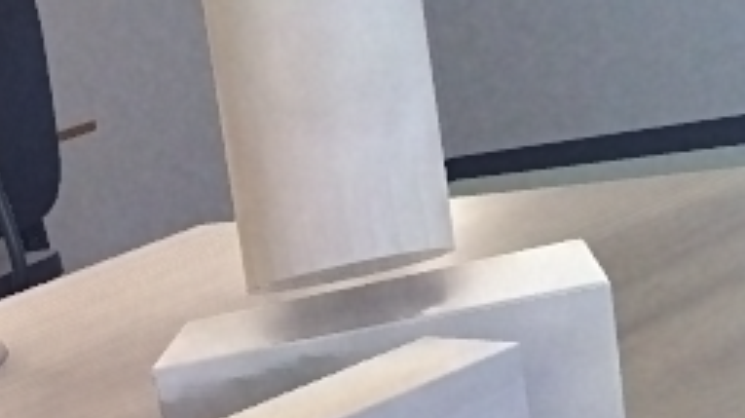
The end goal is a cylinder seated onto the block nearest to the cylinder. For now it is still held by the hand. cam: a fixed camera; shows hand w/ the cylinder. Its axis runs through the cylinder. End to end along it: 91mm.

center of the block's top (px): [364, 303]
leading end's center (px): [348, 272]
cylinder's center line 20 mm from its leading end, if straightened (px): [324, 139]
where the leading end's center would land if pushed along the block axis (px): [354, 305]
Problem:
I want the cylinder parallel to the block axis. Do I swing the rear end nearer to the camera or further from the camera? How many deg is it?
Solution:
nearer, 15°
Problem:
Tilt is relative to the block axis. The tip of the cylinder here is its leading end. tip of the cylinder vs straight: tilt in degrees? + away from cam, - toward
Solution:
-15°
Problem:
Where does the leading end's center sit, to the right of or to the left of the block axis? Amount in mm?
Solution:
left, 1.6 mm
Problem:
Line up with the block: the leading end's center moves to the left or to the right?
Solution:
right
